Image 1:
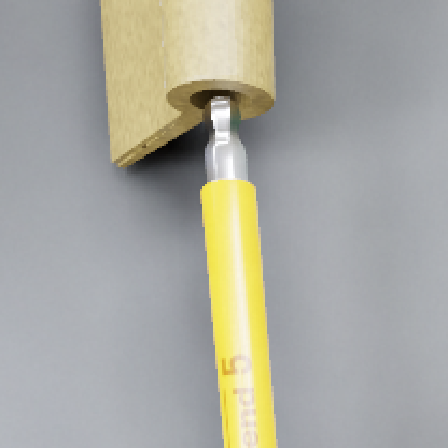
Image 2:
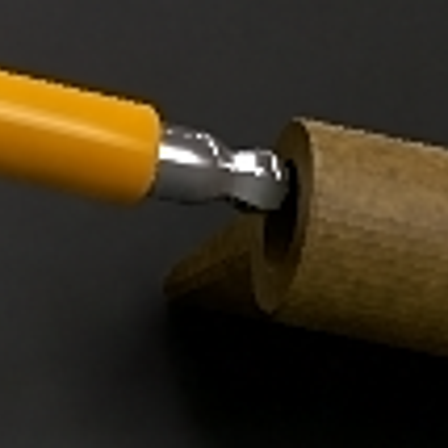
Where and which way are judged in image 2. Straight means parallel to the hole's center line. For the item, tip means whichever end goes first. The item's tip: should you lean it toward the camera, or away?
toward
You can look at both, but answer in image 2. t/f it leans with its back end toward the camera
true
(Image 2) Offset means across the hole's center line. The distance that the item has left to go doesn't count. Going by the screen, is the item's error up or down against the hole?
The error is up on the screen.
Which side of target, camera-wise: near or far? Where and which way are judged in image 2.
Near.
